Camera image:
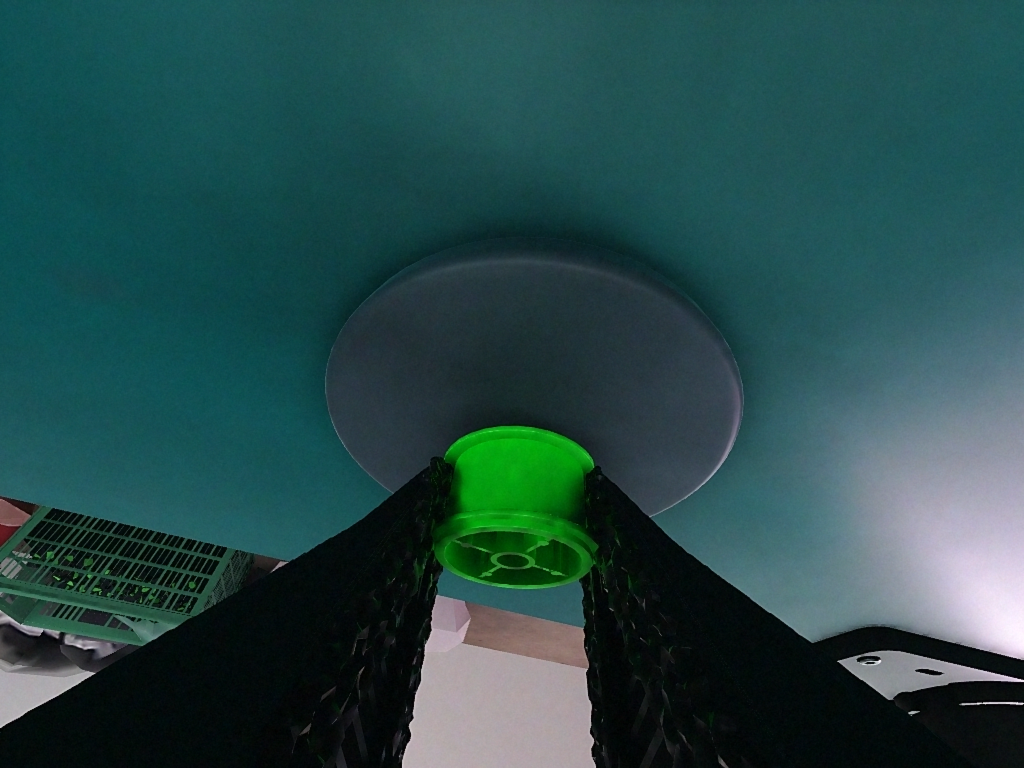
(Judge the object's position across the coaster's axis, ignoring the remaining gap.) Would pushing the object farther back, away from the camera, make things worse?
No
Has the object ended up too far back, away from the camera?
No
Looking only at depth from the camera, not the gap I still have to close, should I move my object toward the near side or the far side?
Toward the far side.
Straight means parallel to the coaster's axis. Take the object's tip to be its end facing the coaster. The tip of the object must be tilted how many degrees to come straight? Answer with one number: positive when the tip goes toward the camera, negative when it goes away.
-3°
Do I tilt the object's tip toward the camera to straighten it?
No.
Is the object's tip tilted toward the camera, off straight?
Yes.
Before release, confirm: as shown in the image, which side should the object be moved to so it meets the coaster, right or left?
Right
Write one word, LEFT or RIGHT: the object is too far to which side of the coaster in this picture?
LEFT
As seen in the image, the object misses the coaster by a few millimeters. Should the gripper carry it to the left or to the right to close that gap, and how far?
To the right, 1 mm
